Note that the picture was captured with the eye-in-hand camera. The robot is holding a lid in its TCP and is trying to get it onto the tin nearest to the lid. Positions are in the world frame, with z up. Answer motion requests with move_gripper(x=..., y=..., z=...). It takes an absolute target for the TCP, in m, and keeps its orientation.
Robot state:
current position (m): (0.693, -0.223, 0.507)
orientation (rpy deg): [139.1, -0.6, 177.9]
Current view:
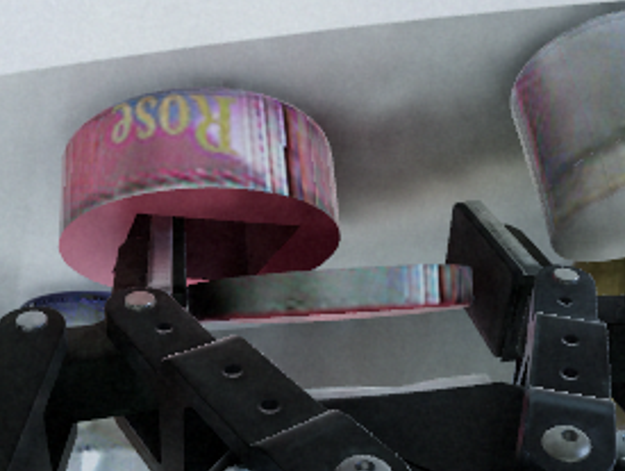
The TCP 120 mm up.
move_gripper(x=0.693, y=-0.223, z=0.627)

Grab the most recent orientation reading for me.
[139.1, -0.6, 177.9]
